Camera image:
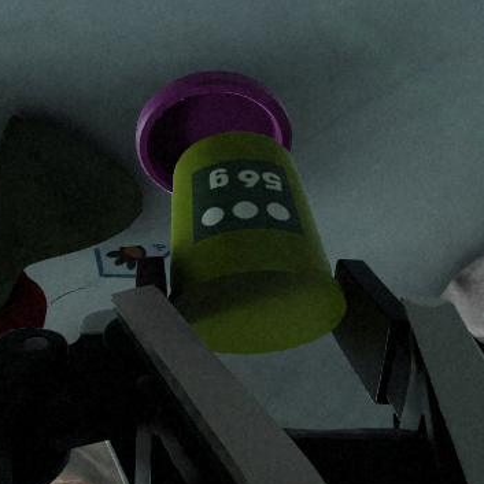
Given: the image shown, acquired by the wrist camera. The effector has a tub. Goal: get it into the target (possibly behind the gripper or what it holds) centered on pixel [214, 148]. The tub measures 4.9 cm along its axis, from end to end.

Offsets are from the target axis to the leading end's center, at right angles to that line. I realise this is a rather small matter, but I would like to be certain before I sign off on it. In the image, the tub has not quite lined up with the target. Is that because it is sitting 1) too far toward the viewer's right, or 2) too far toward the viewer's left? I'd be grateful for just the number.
1

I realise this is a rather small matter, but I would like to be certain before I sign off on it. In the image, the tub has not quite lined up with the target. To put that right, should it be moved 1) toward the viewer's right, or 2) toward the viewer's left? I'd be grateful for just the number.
2

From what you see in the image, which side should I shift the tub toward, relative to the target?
The left

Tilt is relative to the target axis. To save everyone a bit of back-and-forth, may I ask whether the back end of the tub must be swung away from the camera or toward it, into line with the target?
Toward
